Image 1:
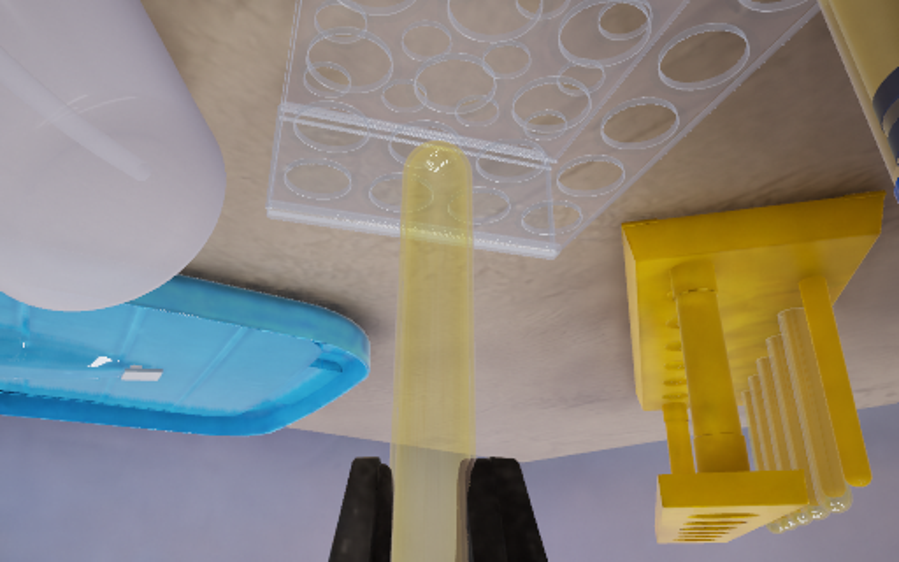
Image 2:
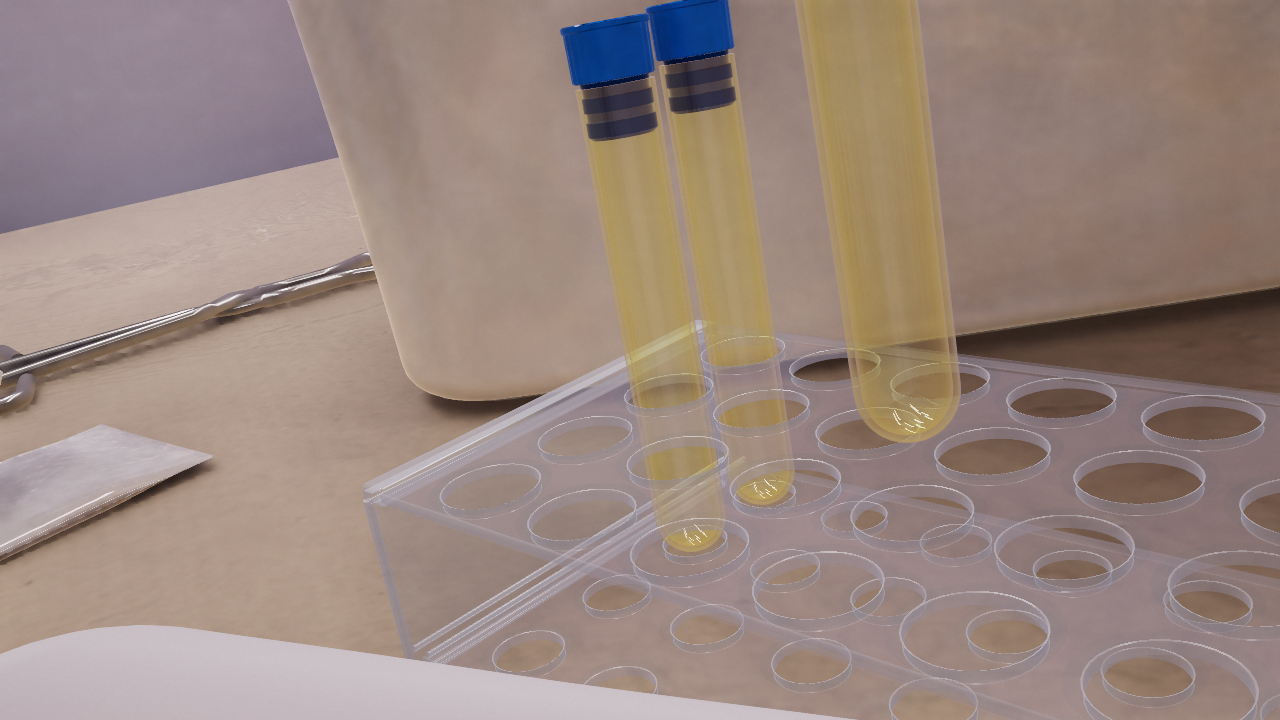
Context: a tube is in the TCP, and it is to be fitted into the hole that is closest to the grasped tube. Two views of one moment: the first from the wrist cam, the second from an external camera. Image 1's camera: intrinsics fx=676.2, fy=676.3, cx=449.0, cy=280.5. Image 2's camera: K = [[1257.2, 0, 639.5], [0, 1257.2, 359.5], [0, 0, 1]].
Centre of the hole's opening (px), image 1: x=455, y=88
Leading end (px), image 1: x=437, y=147
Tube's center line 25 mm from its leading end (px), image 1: x=435, y=282
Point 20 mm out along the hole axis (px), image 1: x=455, y=188
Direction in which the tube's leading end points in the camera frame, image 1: [0.01, -0.91, 0.42]
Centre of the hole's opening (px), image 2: x=911, y=511
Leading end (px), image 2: x=912, y=438
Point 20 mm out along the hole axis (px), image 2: x=893, y=349
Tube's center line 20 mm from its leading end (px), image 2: x=890, y=265
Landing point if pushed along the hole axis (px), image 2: x=922, y=524
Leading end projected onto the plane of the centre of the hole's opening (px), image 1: x=438, y=95

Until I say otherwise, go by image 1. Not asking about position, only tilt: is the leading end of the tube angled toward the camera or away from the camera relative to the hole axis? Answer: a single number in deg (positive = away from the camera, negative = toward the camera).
1

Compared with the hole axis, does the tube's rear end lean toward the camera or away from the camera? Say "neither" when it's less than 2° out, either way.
neither

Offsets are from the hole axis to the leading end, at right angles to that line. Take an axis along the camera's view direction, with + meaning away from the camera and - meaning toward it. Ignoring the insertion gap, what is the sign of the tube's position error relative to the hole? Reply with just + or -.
+

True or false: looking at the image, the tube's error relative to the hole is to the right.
False

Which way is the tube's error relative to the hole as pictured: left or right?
Left

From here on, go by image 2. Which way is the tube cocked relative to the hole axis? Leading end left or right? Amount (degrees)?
Right, 1°

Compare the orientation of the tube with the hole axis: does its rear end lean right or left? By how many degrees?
Left, 1°
